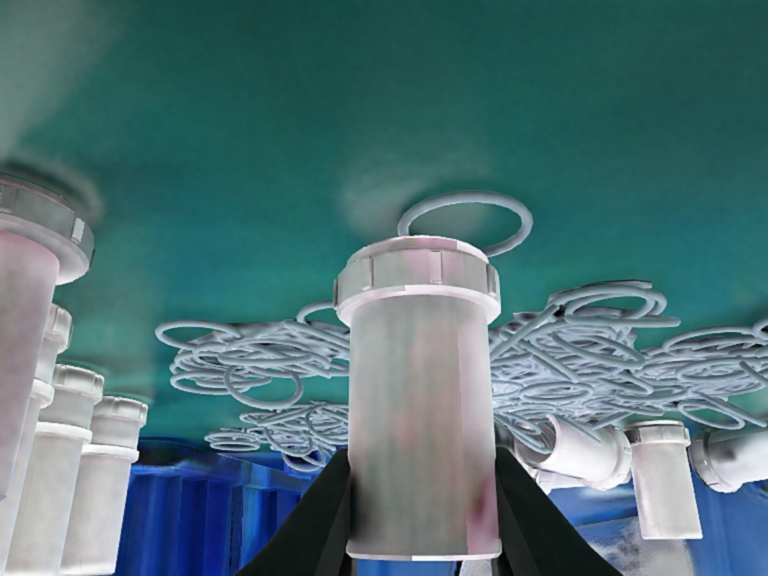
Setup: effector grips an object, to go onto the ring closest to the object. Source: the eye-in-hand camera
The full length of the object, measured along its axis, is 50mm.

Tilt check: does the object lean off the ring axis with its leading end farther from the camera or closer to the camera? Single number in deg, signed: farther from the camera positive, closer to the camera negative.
-2
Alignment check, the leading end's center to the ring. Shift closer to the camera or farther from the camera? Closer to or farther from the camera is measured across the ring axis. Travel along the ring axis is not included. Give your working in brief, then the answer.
Leading end at (417, 264), ring at (464, 232)
Gap along the axis ≈ 3.3 mm
Pushed straight on, it lands at (416, 248)
Its miss has a component of 13.6 px farther from the camera
Scale that way ≈ 2.48 px/mm
Offset = 13.6 / 2.48 = 5.5 mm
Final answer: Closer
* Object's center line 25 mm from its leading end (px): (420, 396)
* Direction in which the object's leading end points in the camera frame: [0.00, -0.94, 0.35]
